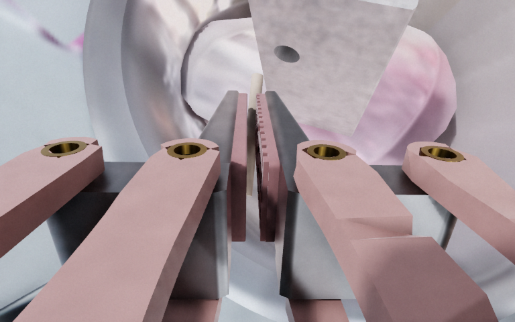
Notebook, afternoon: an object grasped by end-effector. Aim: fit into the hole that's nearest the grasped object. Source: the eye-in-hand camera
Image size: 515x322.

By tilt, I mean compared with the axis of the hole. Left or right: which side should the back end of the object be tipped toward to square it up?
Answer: Left
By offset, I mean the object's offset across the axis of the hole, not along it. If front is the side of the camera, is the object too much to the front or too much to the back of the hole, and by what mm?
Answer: Too much to the back, 10.0 mm.
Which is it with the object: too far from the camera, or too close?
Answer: Too far from the camera, 10.0 mm.
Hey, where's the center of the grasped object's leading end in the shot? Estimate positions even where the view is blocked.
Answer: (257,76)
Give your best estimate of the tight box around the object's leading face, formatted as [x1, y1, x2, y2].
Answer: [251, 73, 263, 78]
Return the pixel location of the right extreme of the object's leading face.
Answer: (263,76)
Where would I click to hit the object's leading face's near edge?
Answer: (258,73)
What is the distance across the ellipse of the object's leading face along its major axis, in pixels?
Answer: 12
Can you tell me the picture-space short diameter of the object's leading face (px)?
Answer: 6
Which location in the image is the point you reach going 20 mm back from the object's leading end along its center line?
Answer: (252,123)
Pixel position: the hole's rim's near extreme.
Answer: (289,47)
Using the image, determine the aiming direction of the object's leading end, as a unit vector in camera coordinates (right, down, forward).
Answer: [0.09, -0.98, 0.20]
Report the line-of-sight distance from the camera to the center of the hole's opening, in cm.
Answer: 12.1 cm
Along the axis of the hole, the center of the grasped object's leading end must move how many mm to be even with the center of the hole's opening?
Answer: 7.5 mm
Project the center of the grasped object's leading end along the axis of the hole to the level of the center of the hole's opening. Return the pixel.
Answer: (263,60)
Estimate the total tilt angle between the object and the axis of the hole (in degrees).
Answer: 14.2
